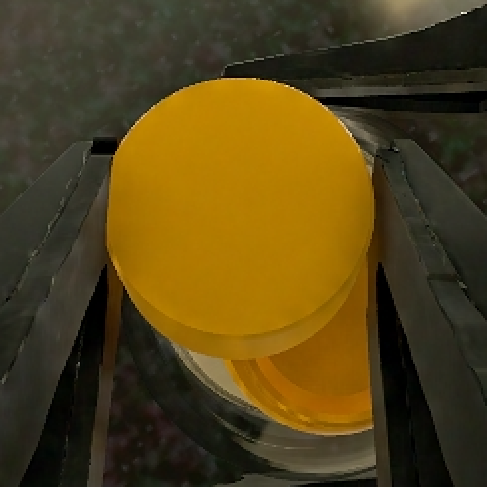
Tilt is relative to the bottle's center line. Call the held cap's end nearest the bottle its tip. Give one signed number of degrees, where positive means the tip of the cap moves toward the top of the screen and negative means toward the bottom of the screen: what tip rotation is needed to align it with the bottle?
14.7
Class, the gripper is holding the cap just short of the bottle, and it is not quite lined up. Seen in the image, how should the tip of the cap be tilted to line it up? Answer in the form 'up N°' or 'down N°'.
up 14.7°
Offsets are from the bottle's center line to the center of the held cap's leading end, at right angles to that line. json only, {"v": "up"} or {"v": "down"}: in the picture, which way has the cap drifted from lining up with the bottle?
{"v": "up"}
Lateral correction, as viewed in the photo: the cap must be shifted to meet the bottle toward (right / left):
Right
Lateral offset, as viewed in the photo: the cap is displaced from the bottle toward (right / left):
Left
